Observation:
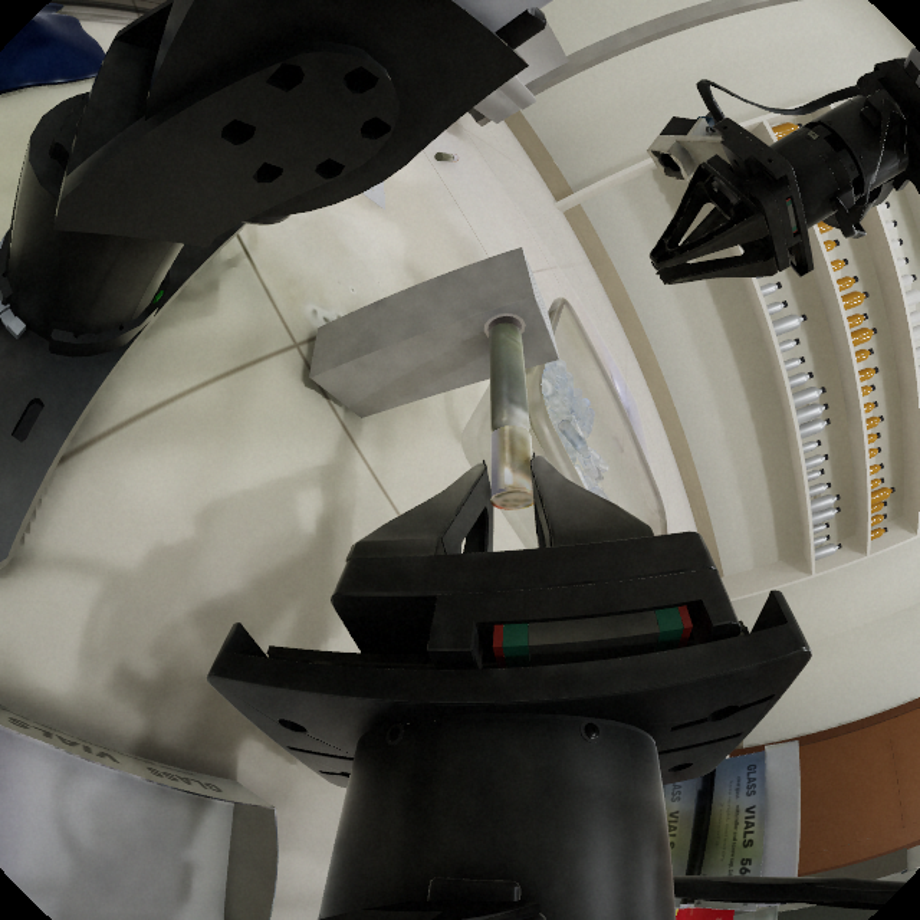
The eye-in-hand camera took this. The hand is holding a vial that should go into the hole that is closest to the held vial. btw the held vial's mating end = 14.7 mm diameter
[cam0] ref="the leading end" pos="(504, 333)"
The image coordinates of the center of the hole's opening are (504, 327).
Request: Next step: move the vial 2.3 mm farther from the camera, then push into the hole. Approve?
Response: Not yet. That move goes the wrong way. Swing the vial's tail end 3.7° right and 5.9° farther from the camera, pivoting on its leading end. Shift the vial 2.3 mm closer to the camera. Then slide it straight in.
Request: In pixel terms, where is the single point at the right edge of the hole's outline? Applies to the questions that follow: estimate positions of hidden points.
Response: (521, 325)
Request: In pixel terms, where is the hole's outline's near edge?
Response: (502, 316)
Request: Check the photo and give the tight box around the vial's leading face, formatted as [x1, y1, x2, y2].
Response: [488, 321, 521, 344]
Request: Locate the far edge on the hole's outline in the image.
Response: (506, 338)
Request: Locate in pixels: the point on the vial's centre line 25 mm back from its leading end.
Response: (507, 374)
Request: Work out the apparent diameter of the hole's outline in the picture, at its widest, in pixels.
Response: 34
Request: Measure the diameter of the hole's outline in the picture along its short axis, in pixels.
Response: 23
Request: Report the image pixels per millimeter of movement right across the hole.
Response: 2.2
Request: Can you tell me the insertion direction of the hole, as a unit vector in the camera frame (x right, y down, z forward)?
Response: [-0.06, -0.90, 0.43]
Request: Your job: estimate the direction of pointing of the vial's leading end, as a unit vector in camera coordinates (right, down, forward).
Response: [0.03, -0.86, 0.51]
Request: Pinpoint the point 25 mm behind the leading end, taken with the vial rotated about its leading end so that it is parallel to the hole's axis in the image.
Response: (511, 377)
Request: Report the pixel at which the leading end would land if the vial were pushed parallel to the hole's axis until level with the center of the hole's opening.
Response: (504, 331)
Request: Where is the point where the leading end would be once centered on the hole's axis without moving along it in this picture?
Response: (505, 330)
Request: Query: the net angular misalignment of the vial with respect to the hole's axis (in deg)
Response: 6.9
